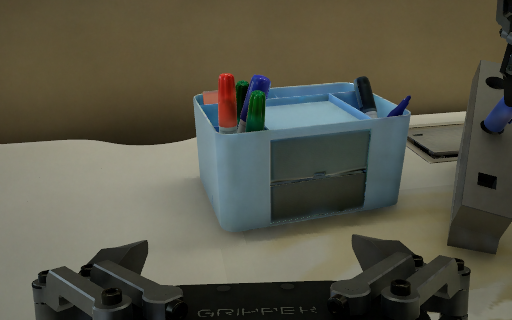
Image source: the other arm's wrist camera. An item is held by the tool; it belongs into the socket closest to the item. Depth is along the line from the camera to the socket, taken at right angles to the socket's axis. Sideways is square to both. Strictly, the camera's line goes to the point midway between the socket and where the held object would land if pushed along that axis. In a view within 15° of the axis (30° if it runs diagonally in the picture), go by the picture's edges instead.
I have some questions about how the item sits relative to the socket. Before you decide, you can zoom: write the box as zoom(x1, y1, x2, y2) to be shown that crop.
zoom(412, 50, 512, 150)
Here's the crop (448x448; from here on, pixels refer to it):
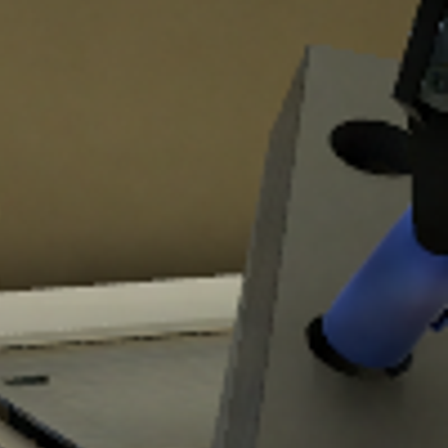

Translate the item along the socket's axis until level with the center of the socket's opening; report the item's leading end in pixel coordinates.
(353, 357)

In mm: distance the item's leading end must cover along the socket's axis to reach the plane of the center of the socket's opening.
6 mm

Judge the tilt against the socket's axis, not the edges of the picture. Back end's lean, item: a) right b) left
a

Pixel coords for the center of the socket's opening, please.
(359, 344)

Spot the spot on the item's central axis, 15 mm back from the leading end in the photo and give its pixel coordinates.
(400, 291)

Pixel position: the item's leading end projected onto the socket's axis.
(370, 323)

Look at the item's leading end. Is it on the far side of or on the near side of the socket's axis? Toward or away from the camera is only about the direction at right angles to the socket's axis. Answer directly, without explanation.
Near side

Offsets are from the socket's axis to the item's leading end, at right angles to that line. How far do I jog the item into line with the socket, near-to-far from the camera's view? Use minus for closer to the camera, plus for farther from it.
+5 mm

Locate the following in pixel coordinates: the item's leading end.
(364, 335)

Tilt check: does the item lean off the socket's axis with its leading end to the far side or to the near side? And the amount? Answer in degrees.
Far side, 5 degrees
